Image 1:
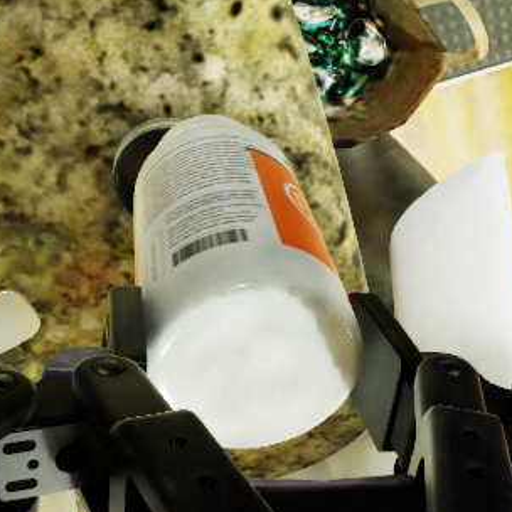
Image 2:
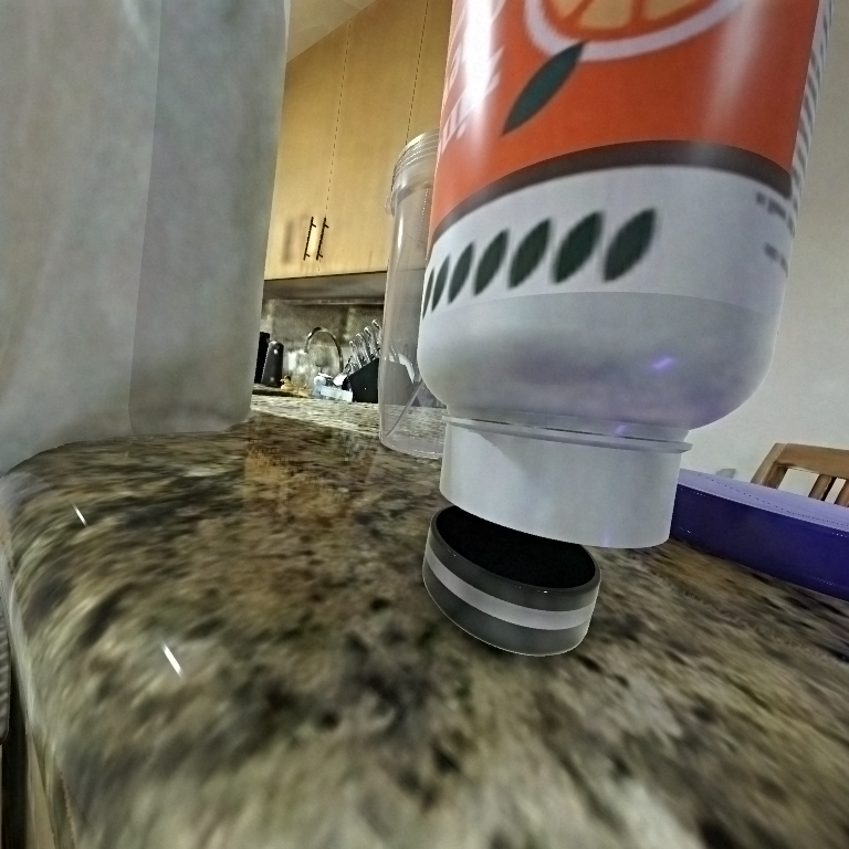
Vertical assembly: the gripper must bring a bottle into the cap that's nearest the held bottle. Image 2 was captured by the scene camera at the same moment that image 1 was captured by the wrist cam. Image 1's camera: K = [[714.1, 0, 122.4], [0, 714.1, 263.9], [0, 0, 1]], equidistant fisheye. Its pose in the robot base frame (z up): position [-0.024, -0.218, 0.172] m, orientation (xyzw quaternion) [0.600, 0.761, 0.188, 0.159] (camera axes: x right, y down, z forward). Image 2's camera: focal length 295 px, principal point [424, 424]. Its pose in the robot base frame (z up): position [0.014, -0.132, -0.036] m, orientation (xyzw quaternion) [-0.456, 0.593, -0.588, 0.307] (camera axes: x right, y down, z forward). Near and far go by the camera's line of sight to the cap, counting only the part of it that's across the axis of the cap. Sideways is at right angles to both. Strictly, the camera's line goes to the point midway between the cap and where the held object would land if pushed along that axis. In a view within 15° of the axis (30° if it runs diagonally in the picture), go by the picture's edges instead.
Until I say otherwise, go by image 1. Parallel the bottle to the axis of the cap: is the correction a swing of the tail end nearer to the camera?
yes

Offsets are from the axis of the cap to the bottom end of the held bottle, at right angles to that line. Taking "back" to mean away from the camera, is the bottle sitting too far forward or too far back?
too far forward

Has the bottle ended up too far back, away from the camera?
No
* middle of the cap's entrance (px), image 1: [168, 180]
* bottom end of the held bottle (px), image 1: [207, 165]
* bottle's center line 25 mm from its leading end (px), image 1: [216, 201]
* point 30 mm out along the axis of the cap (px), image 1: [171, 214]
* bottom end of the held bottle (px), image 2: [539, 499]
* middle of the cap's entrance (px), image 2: [510, 536]
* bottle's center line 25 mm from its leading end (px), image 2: [557, 362]
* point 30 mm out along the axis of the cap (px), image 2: [536, 417]
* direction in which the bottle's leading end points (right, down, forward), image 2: [-0.11, 0.99, 0.06]
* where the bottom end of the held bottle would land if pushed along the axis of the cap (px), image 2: [521, 578]
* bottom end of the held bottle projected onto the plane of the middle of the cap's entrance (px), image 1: [203, 149]
